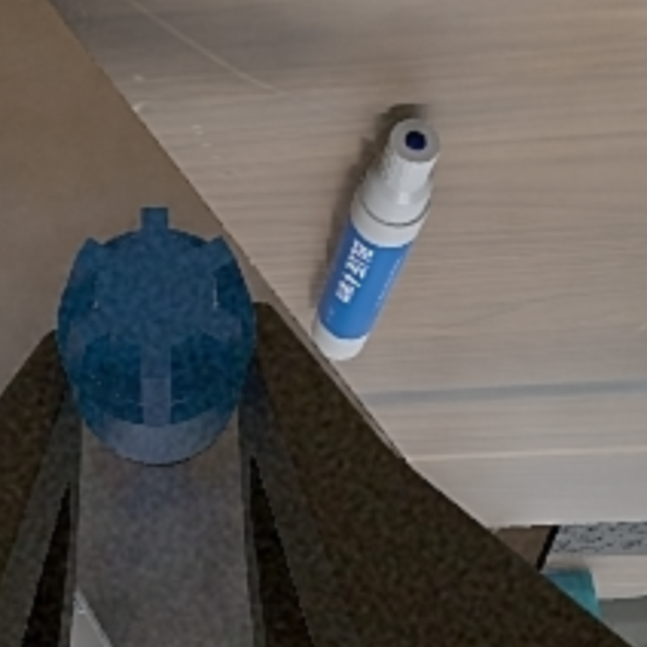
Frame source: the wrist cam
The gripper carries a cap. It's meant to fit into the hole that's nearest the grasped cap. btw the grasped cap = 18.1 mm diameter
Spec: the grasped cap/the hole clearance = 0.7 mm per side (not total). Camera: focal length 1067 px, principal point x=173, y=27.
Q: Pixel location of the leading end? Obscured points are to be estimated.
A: x=157, y=375
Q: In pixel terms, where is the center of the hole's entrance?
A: x=159, y=386
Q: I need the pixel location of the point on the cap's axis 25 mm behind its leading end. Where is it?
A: x=155, y=302
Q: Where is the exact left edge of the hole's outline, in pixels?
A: x=83, y=386
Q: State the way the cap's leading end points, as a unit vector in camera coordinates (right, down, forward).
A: [-0.01, 0.53, 0.85]
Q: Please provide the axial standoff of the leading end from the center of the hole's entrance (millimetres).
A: 24.4 mm
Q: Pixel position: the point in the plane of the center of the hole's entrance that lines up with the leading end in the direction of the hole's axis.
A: x=157, y=436
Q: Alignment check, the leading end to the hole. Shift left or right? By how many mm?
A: Right, 0.2 mm
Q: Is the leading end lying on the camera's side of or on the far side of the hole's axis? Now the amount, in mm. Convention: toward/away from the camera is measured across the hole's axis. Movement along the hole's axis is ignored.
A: Camera's side, 6.2 mm
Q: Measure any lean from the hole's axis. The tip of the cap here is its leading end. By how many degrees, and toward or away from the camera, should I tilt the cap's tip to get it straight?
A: 3.2 degrees, toward the camera.
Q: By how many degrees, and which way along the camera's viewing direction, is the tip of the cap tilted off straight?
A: 3.2° away from the camera
